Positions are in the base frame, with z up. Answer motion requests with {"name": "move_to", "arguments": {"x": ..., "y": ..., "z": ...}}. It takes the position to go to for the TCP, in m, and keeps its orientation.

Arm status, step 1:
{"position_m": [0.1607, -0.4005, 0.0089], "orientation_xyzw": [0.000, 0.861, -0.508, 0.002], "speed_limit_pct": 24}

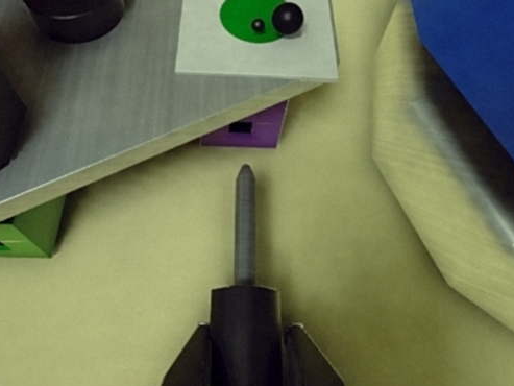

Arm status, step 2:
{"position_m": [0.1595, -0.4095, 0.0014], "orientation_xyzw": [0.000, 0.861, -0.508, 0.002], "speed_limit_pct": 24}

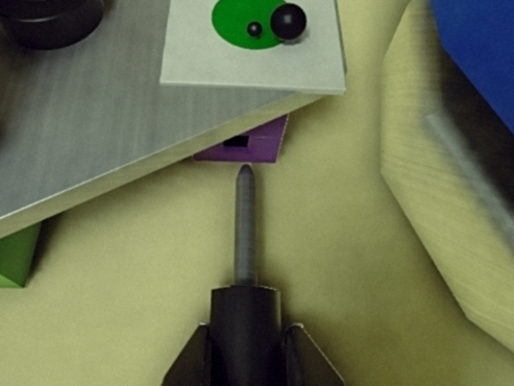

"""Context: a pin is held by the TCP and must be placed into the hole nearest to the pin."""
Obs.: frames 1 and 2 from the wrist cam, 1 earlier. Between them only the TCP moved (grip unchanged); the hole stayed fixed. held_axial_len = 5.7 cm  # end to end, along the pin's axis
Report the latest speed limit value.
24%
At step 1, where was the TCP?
[0.1607, -0.4005, 0.0089]
